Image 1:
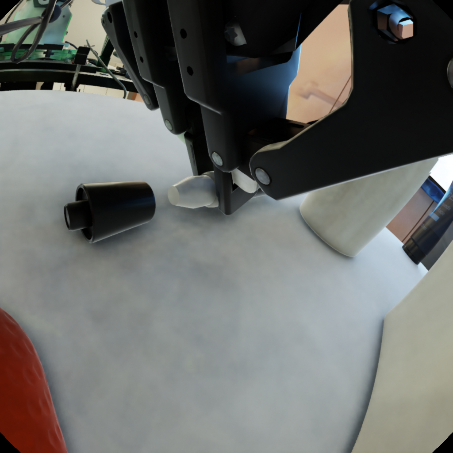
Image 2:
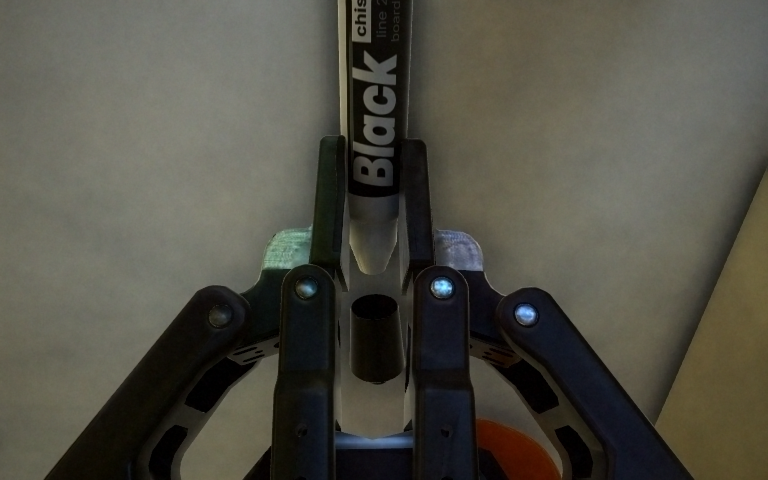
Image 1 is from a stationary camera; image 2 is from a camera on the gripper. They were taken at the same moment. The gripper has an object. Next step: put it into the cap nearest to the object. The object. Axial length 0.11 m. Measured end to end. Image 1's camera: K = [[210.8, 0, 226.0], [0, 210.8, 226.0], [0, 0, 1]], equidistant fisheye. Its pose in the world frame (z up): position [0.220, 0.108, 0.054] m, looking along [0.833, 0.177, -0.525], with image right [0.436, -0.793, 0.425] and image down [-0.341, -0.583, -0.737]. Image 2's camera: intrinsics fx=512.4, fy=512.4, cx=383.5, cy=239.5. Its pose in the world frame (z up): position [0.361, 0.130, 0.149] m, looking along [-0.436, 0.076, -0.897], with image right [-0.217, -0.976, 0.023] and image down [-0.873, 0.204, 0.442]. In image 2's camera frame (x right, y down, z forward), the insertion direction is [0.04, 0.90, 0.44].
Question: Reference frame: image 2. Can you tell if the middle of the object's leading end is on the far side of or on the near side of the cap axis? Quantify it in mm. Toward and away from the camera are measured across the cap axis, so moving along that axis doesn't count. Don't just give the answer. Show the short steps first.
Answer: Image 2: leading end at x=372, y=267, cap at x=374, y=306
Image 1: leading end at x=173, y=195, cap at x=143, y=201
Let g be the gap along the axis, d the offset away from image 2's camera, and s the offset to the right in image 2
s ≈ 0.1 mm
In image 2 it looks 11.9 mm out along the axis: 0.84 g + 0.55 d = 11.9
In image 1 it looks 12.5 mm out along the axis: 0.85 g - 0.36 d + 0.39 s = 12.5
Solving: g = 14.5 mm, d = -0.5 mm
=> near side, 0.5 mm
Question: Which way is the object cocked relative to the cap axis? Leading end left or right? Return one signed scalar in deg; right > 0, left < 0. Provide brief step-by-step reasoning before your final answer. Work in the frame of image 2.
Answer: Leading end at x=372, y=267
50 mm back along its center line: x=374, y=106
If it were straight, that would be at x=364, y=104
The difference has a component of 9.8 px right
At about 3.78 px/mm, that's 9.8 / 3.78 = 2.6 mm
Its back end leans asin(2.6 / 50) = 3° that way, so its leading end points left
=> -3
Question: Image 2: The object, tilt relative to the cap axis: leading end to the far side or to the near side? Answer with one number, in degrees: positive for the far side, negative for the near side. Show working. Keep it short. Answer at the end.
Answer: If it were straight, the object would be seen about 61° from end-on
It's seen about 58° from end-on
Its back end leans 61 - 58 = 3° to the near side, so its leading end points to the far side
=> 3
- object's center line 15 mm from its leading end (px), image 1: x=199, y=191
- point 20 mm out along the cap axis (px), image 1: x=182, y=194
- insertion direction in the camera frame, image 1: [-0.57, 0.23, -0.79]
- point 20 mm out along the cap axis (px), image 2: x=371, y=251
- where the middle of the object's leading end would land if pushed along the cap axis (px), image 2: x=374, y=307
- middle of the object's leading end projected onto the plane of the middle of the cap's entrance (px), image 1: x=144, y=200
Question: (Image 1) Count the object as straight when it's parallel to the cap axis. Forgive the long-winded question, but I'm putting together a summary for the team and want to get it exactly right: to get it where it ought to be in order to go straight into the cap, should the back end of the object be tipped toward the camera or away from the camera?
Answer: Away
